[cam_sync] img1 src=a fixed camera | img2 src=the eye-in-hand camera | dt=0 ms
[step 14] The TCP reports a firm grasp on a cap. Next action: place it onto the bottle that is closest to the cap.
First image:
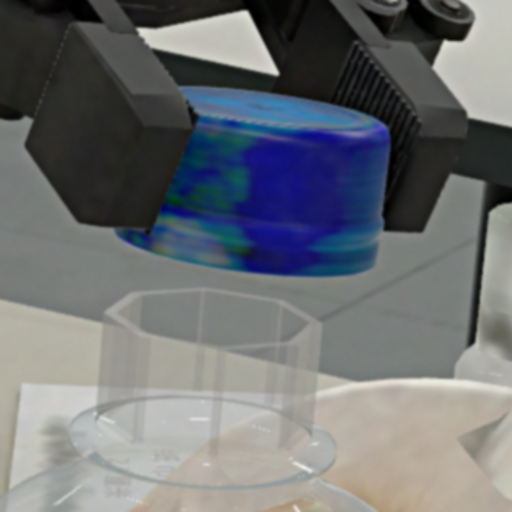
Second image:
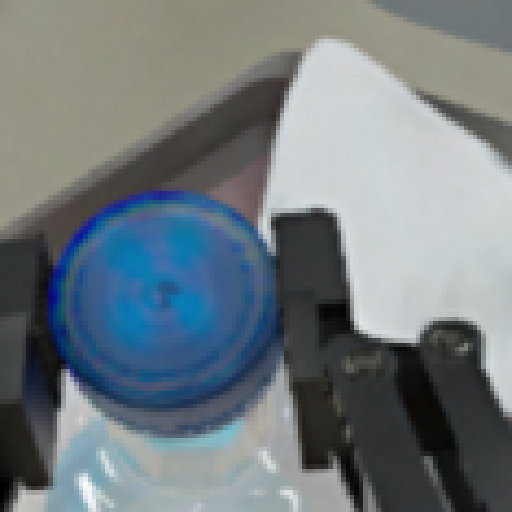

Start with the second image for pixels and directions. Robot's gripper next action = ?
Swing the cap's back end 5° to the right and 3° away from the viewer, pivoting on its lower end. Shift the cap 1.2 mm to the right and 3.7 mm toward the viewer. Then guide it straight on.
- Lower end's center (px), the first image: (245, 249)
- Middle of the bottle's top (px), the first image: (213, 317)
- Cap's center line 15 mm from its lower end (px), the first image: (261, 125)
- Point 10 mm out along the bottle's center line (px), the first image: (220, 237)
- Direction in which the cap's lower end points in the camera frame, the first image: [-0.14, 0.98, 0.15]
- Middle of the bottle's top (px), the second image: (188, 379)
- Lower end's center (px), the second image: (176, 334)
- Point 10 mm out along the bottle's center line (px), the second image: (186, 356)
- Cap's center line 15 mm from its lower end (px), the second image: (163, 298)
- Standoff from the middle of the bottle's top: 9.5 mm
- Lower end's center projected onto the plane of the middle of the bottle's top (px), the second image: (178, 357)
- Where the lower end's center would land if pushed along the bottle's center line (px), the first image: (238, 325)
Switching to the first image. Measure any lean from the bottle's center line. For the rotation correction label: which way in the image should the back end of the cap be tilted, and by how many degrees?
Left, 3°
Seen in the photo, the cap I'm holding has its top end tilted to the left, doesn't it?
No
